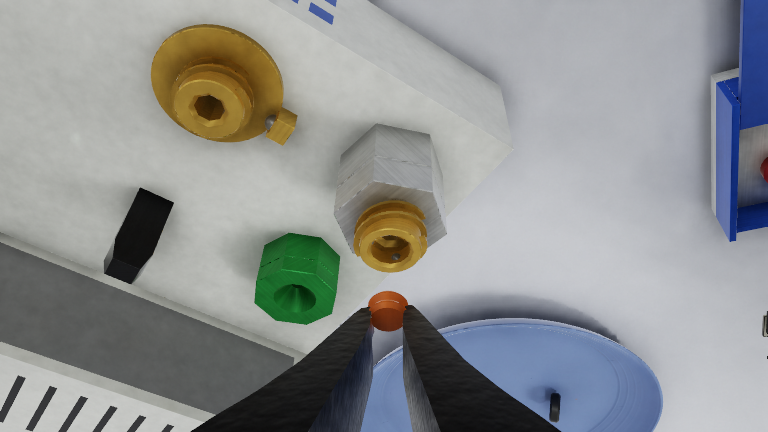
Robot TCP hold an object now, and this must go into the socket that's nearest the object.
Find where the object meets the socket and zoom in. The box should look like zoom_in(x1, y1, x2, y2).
zoom_in(350, 190, 490, 330)
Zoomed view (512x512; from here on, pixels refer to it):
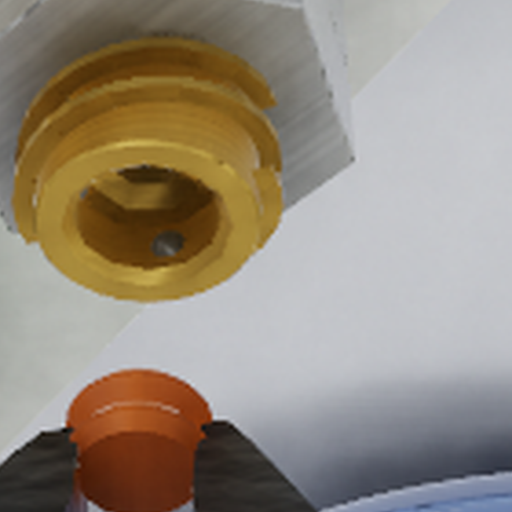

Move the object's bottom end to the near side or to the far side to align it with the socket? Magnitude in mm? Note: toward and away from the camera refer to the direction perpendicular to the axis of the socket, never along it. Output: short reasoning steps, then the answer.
Leading end at (140, 411), socket at (146, 226)
Gap along the axis ≈ 19.5 mm
Pushed straight in, it lands at (144, 241)
Its miss has a component of 15.7 px to the far side
Scale that way ≈ 8.05 px/mm
Offset = 15.7 / 8.05 = 2.0 mm
Final answer: near side, 2.0 mm

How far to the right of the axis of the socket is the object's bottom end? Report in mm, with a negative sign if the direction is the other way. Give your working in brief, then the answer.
Leading end at (140, 411), socket at (146, 226)
Gap along the axis ≈ 19.5 mm
Pushed straight in, it lands at (144, 241)
Its miss has a component of 2.2 px left
Scale that way ≈ 11.4 px/mm
Offset = 2.2 / 11.4 = 0.2 mm
Final answer: -0.2

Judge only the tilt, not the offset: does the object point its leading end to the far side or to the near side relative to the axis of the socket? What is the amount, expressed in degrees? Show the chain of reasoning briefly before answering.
If it were straight, the object would be seen about 49° from end-on
It's seen about 45° from end-on
Its rear end leans 49 - 45 = 4° to the near side, so its leading end points to the far side
Final answer: far side, 4 deg

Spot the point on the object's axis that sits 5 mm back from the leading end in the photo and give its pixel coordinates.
(138, 456)

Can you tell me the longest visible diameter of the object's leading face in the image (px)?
146 px

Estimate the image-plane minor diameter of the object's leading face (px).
103 px

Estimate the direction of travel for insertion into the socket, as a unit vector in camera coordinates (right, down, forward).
[0.02, -0.67, 0.74]

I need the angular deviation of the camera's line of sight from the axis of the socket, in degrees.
45 deg

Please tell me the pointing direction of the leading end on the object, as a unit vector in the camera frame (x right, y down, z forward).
[0.03, -0.61, 0.79]
